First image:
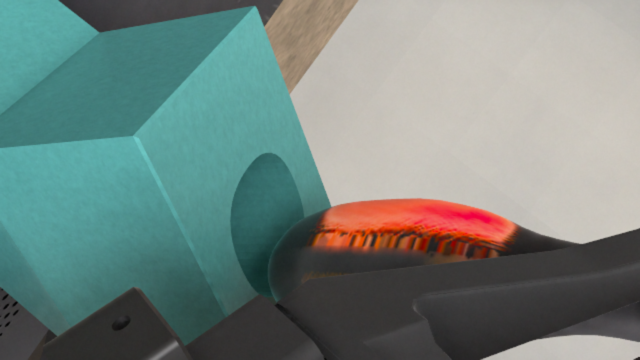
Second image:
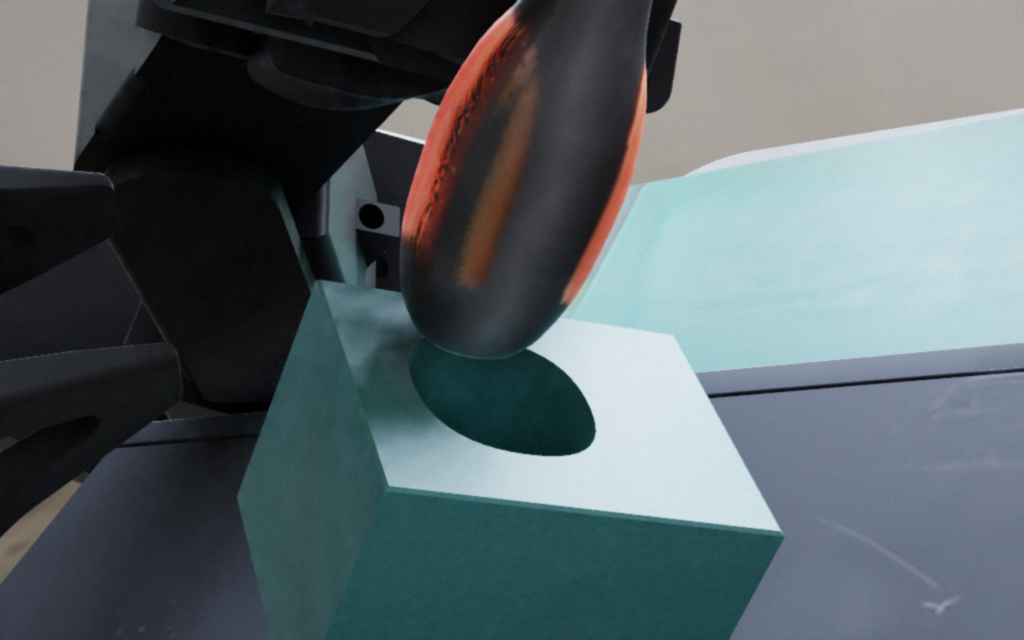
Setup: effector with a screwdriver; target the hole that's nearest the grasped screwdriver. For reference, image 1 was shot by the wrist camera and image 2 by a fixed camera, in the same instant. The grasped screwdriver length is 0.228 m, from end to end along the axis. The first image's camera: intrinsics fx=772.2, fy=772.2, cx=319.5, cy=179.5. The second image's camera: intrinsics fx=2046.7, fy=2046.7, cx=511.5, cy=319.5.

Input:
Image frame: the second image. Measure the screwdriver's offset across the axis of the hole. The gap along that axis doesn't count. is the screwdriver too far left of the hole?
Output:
yes

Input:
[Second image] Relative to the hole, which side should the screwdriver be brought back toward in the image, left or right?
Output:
Right

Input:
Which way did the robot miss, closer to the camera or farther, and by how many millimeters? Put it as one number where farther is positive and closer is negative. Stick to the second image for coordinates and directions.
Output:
+3 mm

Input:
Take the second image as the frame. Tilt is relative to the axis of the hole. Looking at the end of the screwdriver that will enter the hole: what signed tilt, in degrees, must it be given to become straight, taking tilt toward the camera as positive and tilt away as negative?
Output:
-7°
